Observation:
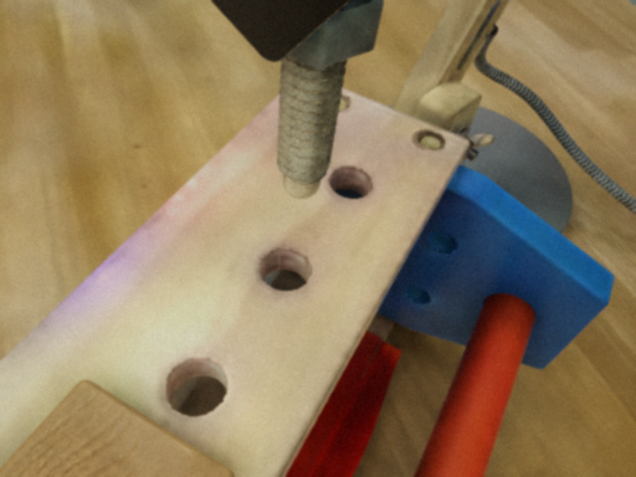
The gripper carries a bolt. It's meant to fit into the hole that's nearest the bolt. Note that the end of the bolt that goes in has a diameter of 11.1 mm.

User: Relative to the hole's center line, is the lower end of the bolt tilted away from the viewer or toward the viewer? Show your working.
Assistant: Lower end at (301, 185)
30 mm back along its center line: (311, 82)
If it were straight, that would be at (312, 71)
The difference has a component of 10.4 px toward the viewer
At about 3.26 px/mm, that's 10.4 / 3.26 = 3.2 mm
Its rear end leans asin(3.2 / 30) = 6° that way, so its lower end points away from the viewer
Answer: Away

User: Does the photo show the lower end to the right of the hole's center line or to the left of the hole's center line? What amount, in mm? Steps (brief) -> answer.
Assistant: Lower end at (301, 185), hole at (285, 268)
Gap along the axis ≈ 34.1 mm
Pushed straight in, it lands at (292, 270)
Its miss has a component of 7.3 px to the right
Scale that way ≈ 3.59 px/mm
Offset = 7.3 / 3.59 = 2.0 mm
Answer: 2.0 mm right

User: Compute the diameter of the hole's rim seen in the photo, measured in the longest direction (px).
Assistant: 51

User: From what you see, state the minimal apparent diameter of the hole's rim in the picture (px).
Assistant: 42

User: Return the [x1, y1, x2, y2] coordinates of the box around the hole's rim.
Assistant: [260, 248, 311, 290]

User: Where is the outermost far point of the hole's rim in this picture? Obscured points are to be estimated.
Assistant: (287, 248)
